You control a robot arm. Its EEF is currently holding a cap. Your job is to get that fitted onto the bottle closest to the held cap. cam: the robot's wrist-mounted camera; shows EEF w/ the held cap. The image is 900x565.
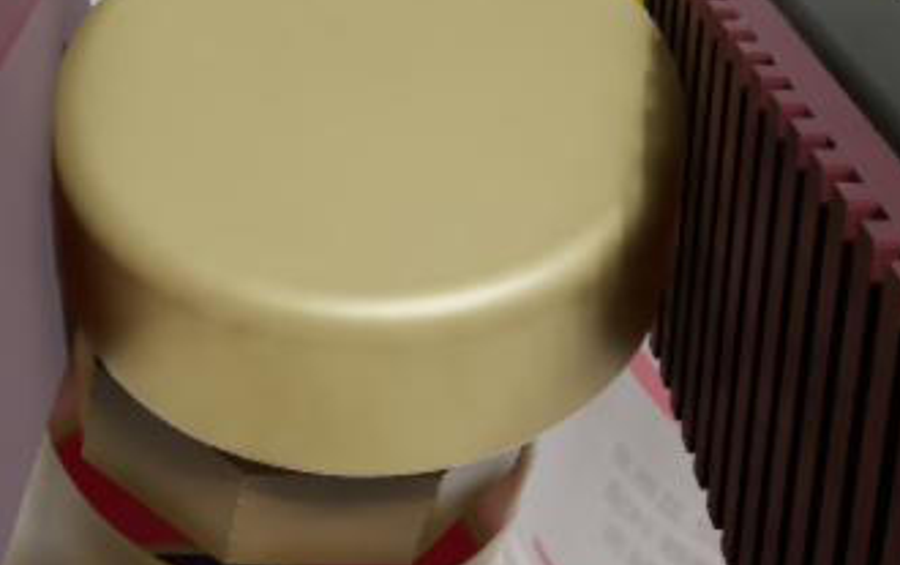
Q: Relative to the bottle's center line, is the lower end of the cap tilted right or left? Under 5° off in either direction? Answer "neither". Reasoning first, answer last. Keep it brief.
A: Lower end at (363, 246)
10 mm back along its center line: (366, 110)
If it were straight, that would be at (398, 111)
The difference has a component of 31.9 px left
At about 19.14 px/mm, that's 31.9 / 19.14 = 1.7 mm
Its back end leans asin(1.7 / 10) = 10° that way, so its lower end points right
Answer: right

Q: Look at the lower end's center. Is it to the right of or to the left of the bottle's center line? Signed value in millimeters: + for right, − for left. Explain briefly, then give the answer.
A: Lower end at (363, 246), bottle at (316, 298)
Gap along the axis ≈ 4.8 mm
Pushed straight on, it lands at (347, 305)
Its miss has a component of 31.8 px right
Scale that way ≈ 17.3 px/mm
Offset = 31.8 / 17.3 = 1.8 mm
Answer: 1.8

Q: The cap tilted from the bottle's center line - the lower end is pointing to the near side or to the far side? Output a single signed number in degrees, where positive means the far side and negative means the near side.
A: 2

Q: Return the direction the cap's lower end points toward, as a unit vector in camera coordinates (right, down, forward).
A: [0.02, 0.63, 0.78]

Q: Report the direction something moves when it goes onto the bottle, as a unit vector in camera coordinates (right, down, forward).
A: [-0.15, 0.62, 0.77]

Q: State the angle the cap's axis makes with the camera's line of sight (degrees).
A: 45

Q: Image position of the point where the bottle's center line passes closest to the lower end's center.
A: (330, 239)

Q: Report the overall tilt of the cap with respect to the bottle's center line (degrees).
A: 10

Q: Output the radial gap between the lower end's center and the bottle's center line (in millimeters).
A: 1.8
